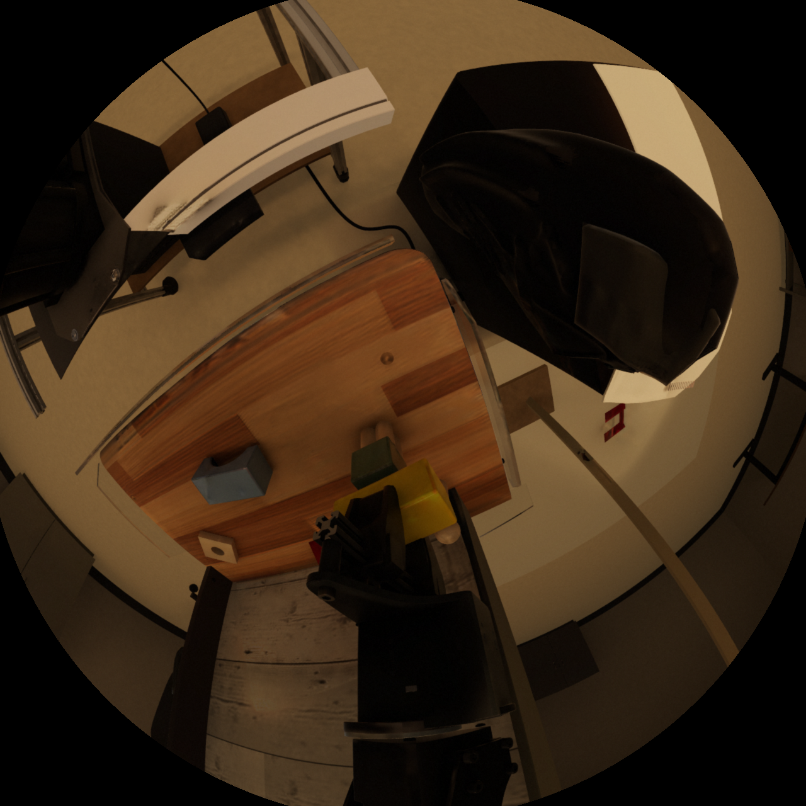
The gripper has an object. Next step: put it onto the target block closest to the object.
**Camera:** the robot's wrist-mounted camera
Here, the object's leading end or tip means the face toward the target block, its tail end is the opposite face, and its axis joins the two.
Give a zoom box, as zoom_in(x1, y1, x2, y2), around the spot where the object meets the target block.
zoom_in(290, 370, 490, 570)
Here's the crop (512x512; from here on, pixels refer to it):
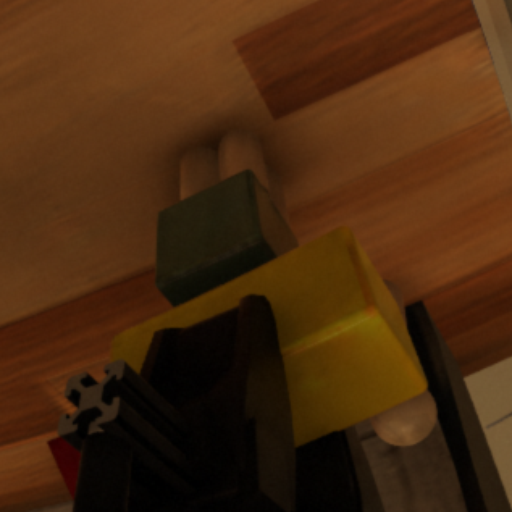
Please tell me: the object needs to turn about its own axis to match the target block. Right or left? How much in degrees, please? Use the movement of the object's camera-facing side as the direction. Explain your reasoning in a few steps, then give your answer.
Across its leading end, its midline runs from (144, 371) to (373, 263)
Matched to the target block, that would run from (142, 369) to (374, 265)
So it's rolled about 2° left
So: Right, 2 deg
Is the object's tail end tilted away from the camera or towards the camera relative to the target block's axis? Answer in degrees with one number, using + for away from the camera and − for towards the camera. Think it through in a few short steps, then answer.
If it were straight, the object would be seen about 45° from end-on
It's seen about 43° from end-on
Its tail end leans 45 - 43 = 2° towards the camera, so its leading end points away from the camera
So: -2
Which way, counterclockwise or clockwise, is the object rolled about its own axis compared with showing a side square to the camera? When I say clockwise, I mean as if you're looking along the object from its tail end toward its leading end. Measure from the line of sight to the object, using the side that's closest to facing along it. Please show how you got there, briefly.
Across its leading end, its midline runs from (144, 371) to (373, 263)
Square to the camera, that would run from (123, 337) to (384, 301)
So it's rolled about 23° counterclockwise
So: Counterclockwise
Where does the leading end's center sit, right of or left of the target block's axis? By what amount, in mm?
Right, 3.6 mm
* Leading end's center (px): (254, 321)
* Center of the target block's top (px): (236, 301)
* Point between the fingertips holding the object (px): (257, 368)
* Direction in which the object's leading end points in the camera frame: [-0.13, -0.41, 0.90]
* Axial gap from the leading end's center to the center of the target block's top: 7.6 mm
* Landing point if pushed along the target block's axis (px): (251, 299)
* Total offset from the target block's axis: 3.6 mm
